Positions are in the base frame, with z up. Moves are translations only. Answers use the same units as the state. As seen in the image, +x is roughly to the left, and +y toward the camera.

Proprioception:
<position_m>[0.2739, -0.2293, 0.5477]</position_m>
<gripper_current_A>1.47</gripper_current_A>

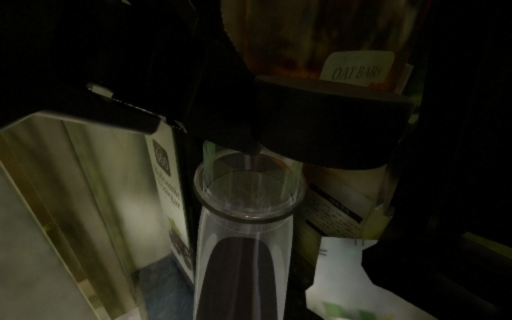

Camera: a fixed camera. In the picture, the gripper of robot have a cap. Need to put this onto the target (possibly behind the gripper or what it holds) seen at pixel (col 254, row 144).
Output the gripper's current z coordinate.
0.5477

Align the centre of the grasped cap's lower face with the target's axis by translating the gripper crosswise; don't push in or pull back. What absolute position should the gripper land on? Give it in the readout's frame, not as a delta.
[0.2919, -0.2344, 0.5477]
